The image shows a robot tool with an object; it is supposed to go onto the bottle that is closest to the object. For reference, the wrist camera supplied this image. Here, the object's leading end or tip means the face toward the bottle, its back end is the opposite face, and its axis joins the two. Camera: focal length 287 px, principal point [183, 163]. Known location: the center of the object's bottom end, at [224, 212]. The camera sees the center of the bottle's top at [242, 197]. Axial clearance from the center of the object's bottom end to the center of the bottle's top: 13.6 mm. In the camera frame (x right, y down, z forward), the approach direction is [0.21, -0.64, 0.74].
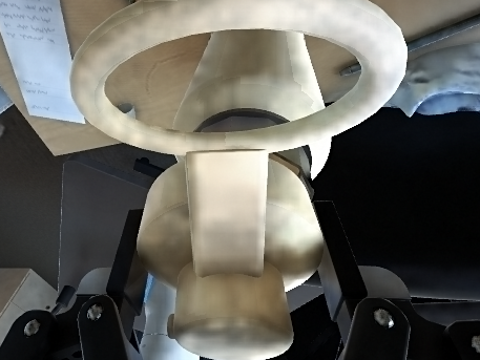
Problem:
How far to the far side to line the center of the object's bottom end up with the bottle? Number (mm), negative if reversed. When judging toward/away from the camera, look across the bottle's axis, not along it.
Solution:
3.4
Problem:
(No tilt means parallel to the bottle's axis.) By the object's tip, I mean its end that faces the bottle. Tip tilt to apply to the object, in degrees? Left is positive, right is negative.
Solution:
-7.8°
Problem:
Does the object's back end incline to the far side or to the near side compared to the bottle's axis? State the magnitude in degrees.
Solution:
0.2° to the near side
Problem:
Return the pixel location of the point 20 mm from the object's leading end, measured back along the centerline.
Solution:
[226, 251]
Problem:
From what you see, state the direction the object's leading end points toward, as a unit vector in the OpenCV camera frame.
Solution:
[0.08, -0.64, 0.76]
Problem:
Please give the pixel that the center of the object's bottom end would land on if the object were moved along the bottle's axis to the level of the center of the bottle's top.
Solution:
[227, 190]
